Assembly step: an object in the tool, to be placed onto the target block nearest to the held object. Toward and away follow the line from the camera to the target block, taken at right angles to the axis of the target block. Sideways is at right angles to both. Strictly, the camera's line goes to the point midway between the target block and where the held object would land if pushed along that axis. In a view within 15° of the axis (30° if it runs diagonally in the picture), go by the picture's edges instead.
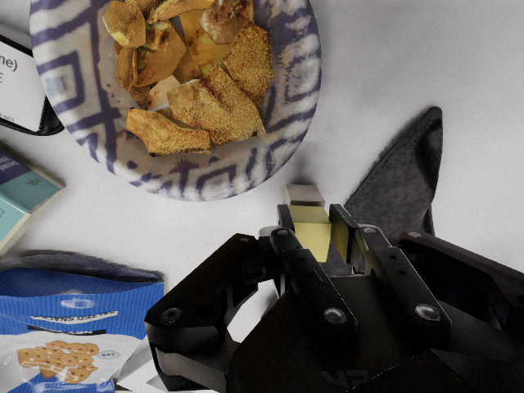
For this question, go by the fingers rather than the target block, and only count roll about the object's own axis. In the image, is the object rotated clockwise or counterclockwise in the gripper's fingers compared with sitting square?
clockwise
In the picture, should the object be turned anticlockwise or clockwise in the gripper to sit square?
anticlockwise
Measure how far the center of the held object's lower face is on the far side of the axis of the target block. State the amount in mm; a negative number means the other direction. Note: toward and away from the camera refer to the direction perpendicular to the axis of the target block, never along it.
+3.1
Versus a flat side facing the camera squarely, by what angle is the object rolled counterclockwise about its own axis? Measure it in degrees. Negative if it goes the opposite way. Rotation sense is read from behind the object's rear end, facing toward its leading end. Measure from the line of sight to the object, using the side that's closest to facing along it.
-26
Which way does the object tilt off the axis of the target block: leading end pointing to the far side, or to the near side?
far side
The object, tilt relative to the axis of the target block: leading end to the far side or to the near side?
far side
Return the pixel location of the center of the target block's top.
(306, 213)
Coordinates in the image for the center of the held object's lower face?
(301, 223)
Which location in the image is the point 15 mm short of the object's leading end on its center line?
(305, 233)
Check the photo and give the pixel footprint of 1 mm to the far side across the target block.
1.1
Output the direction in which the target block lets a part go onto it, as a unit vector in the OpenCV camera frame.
[-0.08, -0.46, 0.89]
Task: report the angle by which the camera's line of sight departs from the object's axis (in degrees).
28°
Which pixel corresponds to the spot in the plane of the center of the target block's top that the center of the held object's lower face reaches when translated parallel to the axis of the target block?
(299, 219)
